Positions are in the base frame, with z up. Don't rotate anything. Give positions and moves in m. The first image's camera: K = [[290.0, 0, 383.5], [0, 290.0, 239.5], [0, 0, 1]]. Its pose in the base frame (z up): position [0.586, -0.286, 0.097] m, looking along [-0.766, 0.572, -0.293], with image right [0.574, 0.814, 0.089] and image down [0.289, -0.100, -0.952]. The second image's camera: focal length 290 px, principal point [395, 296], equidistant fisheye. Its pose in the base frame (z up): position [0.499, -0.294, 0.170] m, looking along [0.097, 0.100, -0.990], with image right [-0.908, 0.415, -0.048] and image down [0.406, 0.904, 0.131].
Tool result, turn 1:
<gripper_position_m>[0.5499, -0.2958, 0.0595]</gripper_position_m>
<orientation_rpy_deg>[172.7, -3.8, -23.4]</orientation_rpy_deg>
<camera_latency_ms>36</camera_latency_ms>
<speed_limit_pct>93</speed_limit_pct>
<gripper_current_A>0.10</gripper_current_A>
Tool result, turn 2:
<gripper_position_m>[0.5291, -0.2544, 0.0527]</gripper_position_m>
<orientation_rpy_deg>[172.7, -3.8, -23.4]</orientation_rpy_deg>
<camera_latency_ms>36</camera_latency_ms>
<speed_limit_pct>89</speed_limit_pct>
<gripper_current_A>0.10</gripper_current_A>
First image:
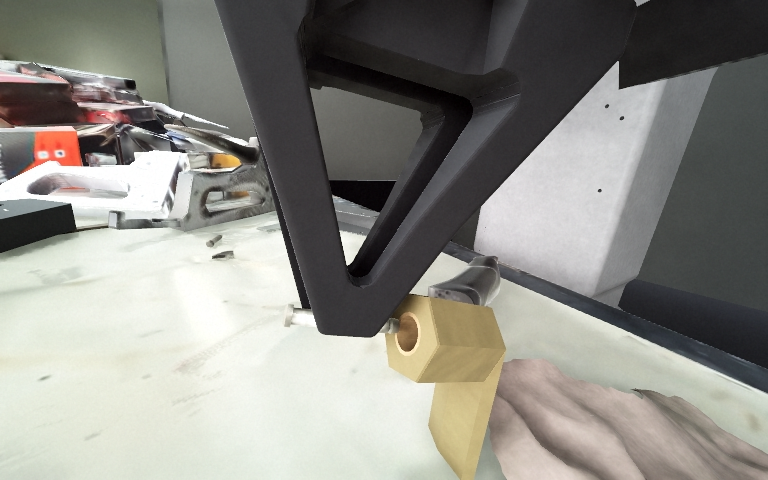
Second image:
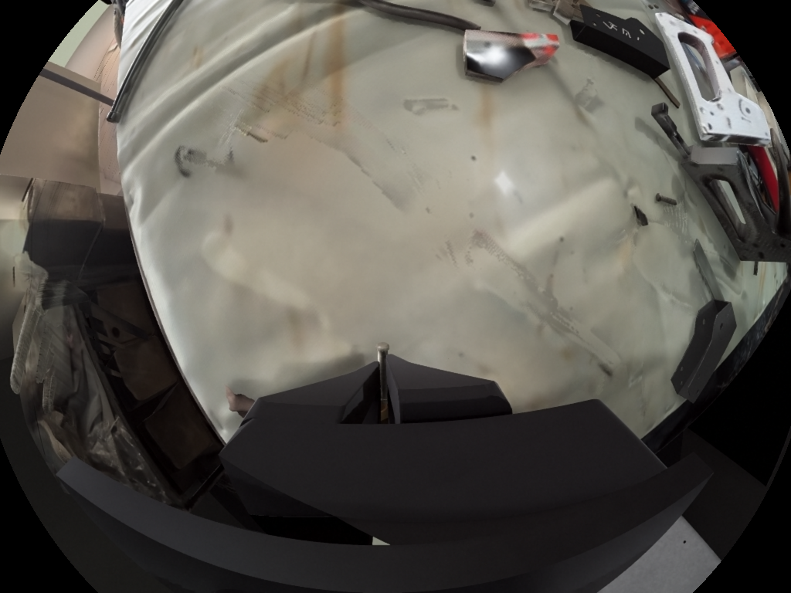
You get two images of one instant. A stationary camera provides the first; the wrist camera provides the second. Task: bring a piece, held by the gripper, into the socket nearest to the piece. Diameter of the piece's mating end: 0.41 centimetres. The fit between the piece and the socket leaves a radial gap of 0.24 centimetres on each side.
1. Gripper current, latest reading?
0.10 A
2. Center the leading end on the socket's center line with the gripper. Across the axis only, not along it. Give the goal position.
[0.5328, -0.2549, 0.0530]
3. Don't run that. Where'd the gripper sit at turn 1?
[0.5499, -0.2958, 0.0595]
